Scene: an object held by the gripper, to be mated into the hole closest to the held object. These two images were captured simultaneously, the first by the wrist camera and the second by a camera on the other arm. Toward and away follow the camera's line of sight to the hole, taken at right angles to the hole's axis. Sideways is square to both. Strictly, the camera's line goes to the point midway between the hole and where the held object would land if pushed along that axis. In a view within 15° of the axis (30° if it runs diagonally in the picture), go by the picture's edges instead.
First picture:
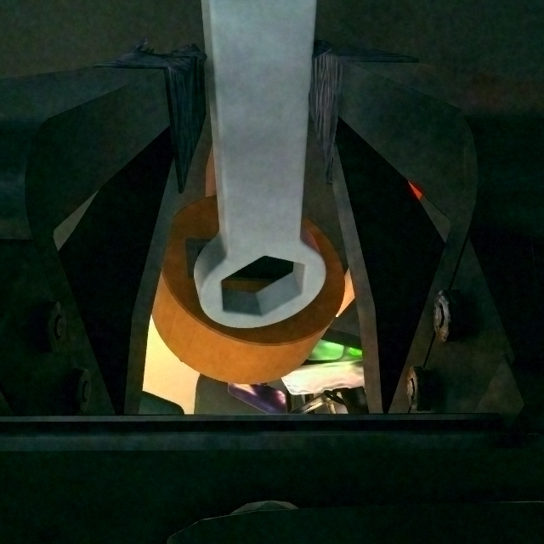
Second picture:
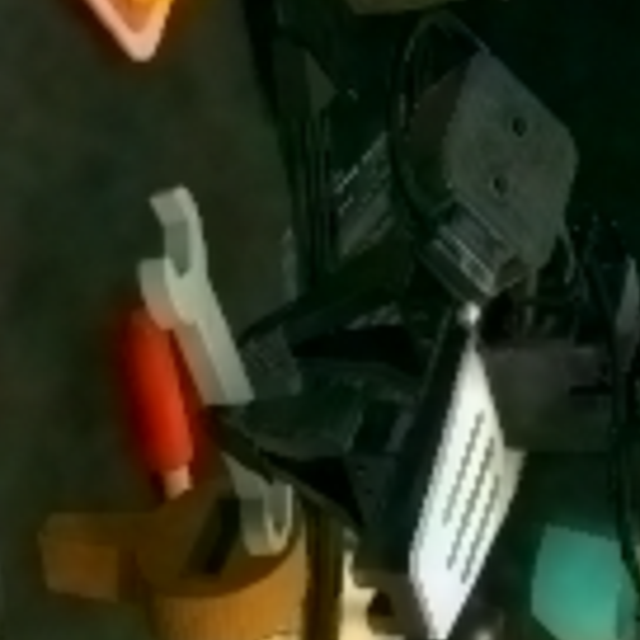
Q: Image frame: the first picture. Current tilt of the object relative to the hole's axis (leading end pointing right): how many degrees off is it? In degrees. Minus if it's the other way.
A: +15
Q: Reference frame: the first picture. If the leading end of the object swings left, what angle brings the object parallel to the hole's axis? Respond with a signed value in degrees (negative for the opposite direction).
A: +15
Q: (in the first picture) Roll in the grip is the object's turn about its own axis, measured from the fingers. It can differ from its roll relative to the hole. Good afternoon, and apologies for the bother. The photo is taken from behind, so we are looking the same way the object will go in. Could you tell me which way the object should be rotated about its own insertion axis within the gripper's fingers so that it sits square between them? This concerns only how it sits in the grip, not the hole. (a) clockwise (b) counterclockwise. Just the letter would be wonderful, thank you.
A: a
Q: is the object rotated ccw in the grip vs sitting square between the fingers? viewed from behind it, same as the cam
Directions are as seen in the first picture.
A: yes
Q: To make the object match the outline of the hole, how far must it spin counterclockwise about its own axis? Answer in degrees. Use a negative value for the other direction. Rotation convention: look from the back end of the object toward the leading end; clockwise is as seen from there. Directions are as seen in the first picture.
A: -6
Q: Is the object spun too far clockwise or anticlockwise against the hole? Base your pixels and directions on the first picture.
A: anticlockwise
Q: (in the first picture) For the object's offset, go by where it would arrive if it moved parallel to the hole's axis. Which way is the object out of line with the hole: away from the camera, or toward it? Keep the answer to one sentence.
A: It is out of line toward the camera.
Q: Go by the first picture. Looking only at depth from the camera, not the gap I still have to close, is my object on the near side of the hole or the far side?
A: It's on the near side.
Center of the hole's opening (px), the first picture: (256, 261)
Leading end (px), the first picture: (261, 313)
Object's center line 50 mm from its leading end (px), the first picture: (259, 197)
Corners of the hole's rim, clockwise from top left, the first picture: (196, 241), (306, 248), (314, 280), (199, 275)
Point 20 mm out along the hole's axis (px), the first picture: (271, 224)
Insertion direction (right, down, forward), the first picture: [-0.28, 0.60, 0.75]
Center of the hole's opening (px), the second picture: (218, 534)
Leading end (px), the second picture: (277, 529)
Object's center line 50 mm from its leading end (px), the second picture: (247, 447)
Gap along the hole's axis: 7.1 mm
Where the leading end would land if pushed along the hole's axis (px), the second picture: (278, 544)
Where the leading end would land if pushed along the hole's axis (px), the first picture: (255, 325)
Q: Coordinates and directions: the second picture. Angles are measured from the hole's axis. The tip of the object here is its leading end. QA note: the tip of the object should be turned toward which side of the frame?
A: Left
